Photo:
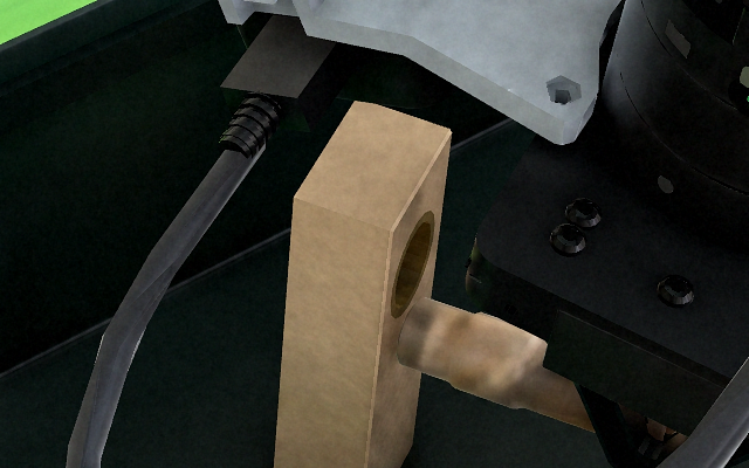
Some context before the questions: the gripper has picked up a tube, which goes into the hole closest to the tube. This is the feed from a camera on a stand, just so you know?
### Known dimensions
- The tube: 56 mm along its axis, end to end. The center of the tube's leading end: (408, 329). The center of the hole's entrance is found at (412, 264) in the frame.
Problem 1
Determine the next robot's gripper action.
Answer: Move the tube 12 mm toward the top of the picture. Then push it straight in.

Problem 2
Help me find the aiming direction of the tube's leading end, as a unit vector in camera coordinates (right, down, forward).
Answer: [-0.92, -0.32, 0.24]

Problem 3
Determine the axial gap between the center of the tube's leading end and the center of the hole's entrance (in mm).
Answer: 4 mm

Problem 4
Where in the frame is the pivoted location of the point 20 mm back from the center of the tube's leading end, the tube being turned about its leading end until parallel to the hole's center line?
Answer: (503, 363)

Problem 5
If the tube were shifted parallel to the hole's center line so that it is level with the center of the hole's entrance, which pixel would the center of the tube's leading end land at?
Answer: (392, 323)
